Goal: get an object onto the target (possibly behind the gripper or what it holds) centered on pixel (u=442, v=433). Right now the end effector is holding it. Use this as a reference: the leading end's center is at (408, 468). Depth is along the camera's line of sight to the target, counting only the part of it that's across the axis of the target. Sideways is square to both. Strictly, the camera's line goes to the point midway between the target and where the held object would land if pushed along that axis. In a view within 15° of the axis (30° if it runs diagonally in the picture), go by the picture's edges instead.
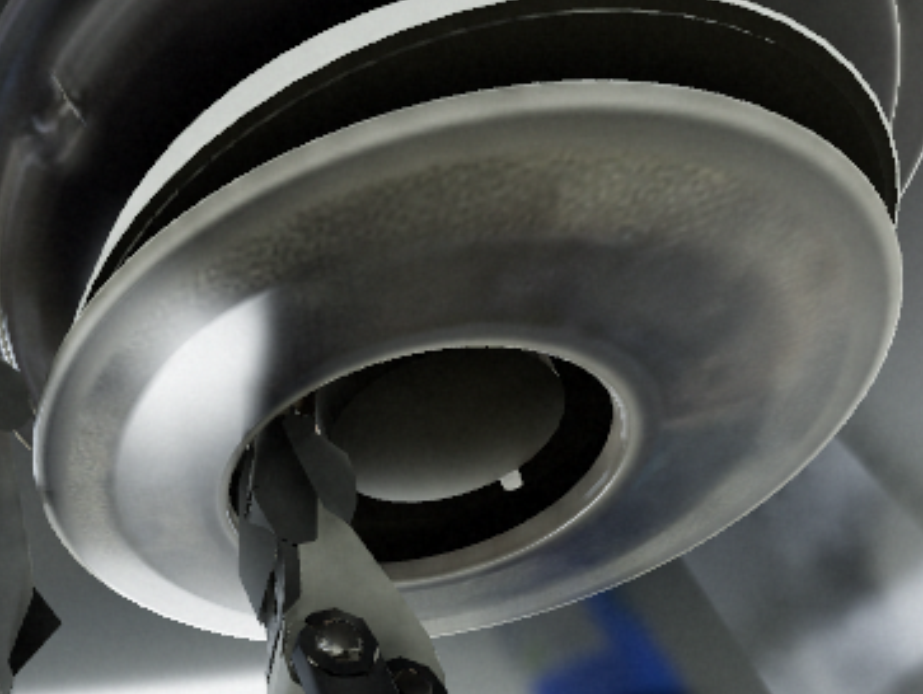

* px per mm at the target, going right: 6.1
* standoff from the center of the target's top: 2.4 mm
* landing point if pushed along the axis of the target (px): (404, 458)
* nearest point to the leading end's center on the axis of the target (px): (446, 443)
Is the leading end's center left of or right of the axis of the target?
left
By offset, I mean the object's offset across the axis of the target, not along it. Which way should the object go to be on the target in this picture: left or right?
right
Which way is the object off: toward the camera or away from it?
Away from the camera, 3.5 mm.
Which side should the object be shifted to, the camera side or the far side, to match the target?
The camera side, 3.5 mm.
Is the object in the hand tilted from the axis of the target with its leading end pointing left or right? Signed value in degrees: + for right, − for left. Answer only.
1
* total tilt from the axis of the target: 2°
